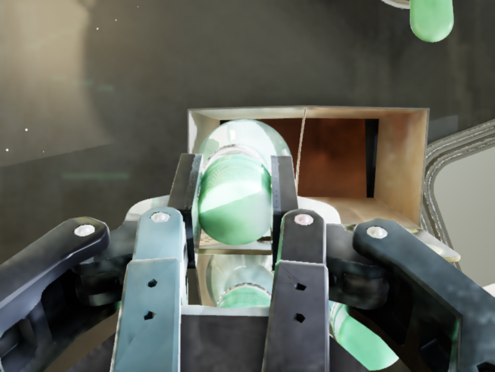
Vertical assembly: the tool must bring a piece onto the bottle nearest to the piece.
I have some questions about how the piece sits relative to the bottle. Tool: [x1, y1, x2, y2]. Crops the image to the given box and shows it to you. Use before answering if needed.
[160, 130, 290, 260]
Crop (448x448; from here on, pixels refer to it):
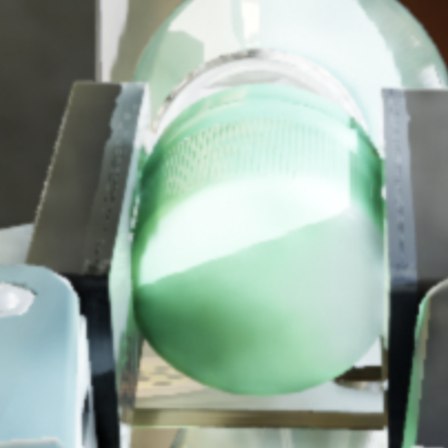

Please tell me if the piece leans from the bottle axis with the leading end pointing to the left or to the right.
left

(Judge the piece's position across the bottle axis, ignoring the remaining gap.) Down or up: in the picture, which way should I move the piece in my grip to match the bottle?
up

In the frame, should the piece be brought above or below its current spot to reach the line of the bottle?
Above

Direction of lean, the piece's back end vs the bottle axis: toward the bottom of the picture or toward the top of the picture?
down

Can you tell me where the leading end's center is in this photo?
(265, 190)

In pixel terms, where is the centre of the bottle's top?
(245, 177)

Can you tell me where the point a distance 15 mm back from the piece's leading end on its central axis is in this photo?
(260, 272)

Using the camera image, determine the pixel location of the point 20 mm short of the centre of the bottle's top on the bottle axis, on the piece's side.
(224, 198)

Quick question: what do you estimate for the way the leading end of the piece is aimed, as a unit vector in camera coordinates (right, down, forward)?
[0.02, -0.52, 0.86]

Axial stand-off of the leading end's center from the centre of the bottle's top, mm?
Unclear from nearly end-on: about 0 to 15 mm. A look from the side would help.

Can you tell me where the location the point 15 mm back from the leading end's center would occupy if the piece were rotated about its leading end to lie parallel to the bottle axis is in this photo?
(252, 207)

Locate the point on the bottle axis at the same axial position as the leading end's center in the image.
(238, 184)

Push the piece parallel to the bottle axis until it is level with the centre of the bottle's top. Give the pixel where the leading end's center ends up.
(271, 183)
